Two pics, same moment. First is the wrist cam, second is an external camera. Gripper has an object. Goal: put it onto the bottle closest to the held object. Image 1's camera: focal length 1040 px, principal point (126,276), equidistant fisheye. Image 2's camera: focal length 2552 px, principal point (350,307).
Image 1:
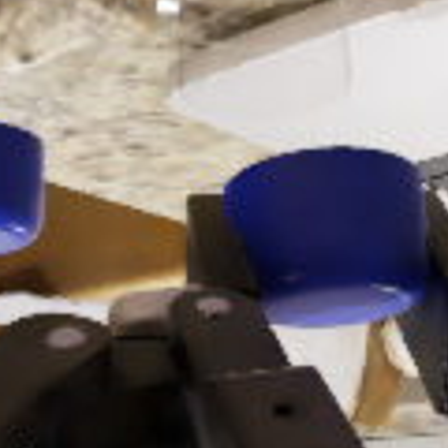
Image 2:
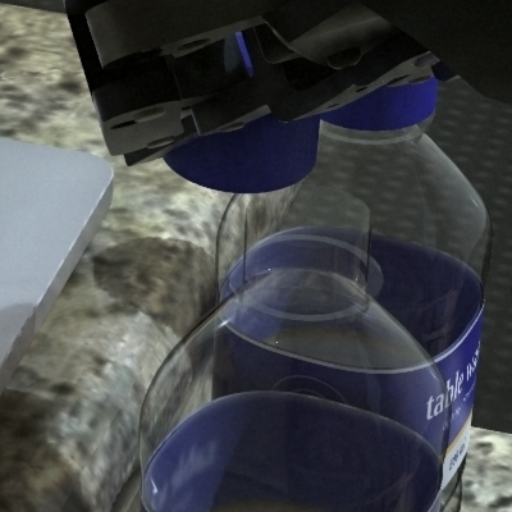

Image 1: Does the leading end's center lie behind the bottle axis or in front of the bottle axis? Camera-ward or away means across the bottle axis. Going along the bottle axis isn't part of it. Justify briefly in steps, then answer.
Image 1: leading end at (322,185), bottle at (266,89)
Image 2: leading end at (238,151), bottle at (309,215)
Let g be the gap along the axis, d the offset away from image 1's camera, and s the offset to the right in image 1
s ≈ 7.5 mm
In image 1 it looks 15.5 mm out along the axis: 0.92 g + 0.38 d - 0.01 s = 15.5
In image 2 it looks -14.9 mm across the axis (right is positive): -0.71 d - 0.7 s = -14.9
Solving: g = 11.3 mm, d = 13.6 mm
Answer: Behind
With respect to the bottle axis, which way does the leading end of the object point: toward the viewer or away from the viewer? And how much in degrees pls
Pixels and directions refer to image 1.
4° away
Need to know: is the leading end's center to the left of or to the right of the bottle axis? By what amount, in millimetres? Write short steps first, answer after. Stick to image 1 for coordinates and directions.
Leading end at (322,185), bottle at (266,89)
Gap along the axis ≈ 11.2 mm
Pushed straight on, it lands at (317,118)
Its miss has a component of 48.5 px to the right
Scale that way ≈ 6.48 px/mm
Offset = 48.5 / 6.48 = 7.5 mm
Answer: 7.5 mm right
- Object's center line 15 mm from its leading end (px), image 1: (330,277)
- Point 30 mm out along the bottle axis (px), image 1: (277,288)
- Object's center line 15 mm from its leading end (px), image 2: (243,86)
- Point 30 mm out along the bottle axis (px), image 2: (317,81)
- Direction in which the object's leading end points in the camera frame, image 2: [-0.10, 0.80, 0.58]
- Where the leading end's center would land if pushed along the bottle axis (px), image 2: (235,200)
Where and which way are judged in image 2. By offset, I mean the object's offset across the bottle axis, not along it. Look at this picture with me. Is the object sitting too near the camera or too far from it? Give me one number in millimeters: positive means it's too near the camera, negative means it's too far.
-4.5 mm
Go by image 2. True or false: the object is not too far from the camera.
False
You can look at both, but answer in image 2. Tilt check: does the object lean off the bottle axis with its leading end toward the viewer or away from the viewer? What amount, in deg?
4° away
